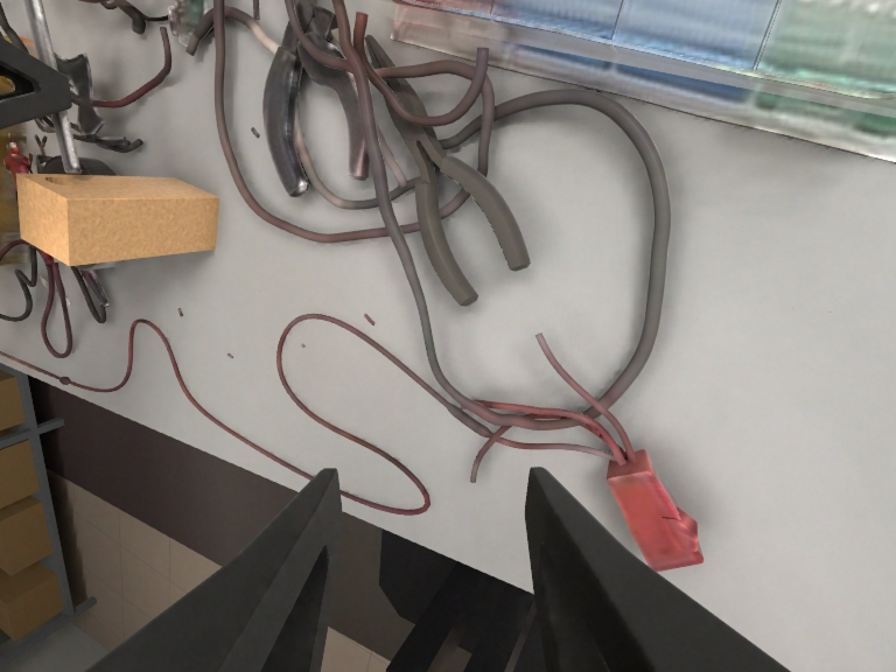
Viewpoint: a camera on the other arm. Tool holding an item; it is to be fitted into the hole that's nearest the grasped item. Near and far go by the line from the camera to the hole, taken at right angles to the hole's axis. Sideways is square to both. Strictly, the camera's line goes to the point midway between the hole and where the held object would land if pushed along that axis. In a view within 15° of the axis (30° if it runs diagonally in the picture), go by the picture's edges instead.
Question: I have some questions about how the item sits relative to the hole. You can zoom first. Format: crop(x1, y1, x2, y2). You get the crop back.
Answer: crop(10, 70, 130, 190)
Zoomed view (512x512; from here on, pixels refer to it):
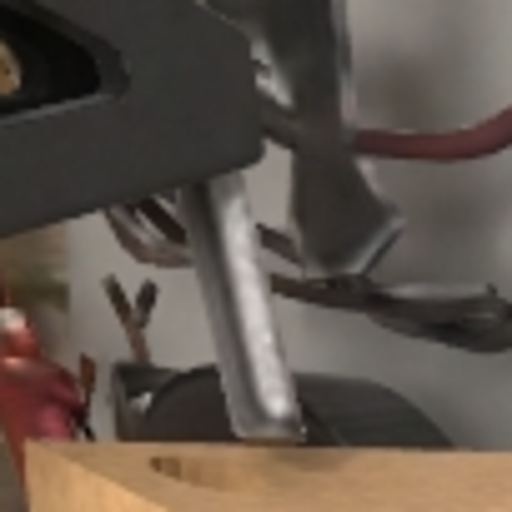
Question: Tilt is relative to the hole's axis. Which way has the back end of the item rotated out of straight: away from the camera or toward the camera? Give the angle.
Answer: Away from the camera, 8°
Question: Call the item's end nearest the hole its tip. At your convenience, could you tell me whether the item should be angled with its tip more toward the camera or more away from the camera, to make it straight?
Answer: Away
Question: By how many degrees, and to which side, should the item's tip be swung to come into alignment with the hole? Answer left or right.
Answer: 10 degrees, left
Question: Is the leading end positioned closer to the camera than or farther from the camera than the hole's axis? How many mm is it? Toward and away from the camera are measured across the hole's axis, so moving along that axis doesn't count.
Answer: Unclear from this view: somewhere between 0.0 mm and 11.0 mm farther. A closer look or another angle would help.
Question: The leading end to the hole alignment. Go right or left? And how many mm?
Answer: 6.3 mm left
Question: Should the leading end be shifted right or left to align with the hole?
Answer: Left
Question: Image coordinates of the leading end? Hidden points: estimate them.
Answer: (272, 445)
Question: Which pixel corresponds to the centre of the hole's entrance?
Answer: (207, 473)
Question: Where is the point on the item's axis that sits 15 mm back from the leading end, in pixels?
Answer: (241, 316)
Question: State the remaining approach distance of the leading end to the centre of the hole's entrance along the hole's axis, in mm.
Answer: 2.7 mm
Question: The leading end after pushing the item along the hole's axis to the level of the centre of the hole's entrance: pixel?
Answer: (272, 467)
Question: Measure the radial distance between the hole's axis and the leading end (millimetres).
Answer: 9.5
